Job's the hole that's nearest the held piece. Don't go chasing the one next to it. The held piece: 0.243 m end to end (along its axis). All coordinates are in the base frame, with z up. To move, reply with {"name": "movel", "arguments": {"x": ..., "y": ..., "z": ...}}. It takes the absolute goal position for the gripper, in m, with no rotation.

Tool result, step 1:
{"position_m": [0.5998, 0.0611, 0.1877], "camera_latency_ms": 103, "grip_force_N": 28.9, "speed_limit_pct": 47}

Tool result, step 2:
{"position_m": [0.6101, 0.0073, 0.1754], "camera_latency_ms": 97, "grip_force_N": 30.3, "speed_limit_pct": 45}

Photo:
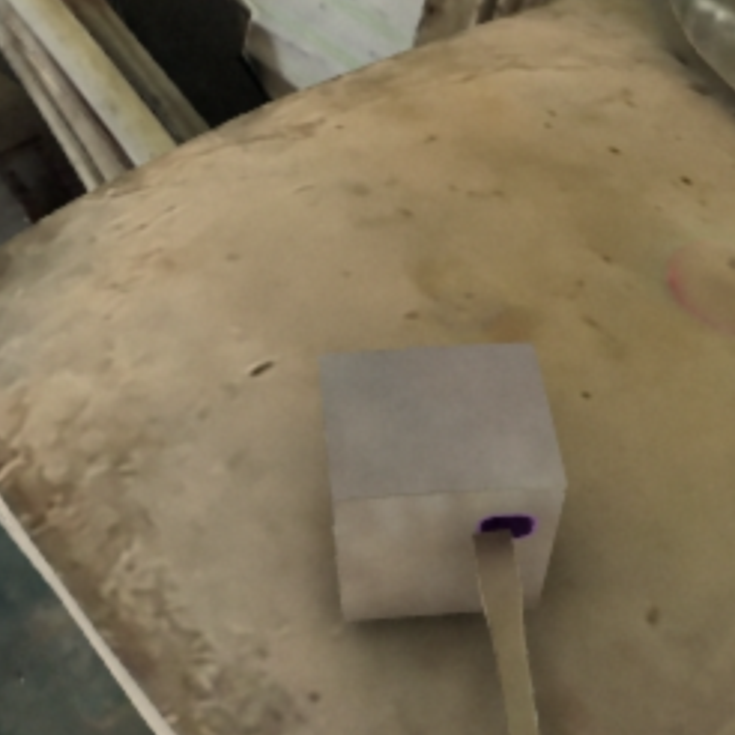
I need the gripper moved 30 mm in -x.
{"name": "movel", "arguments": {"x": 0.5801, "y": 0.0073, "z": 0.1754}}
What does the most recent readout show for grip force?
30.3 N
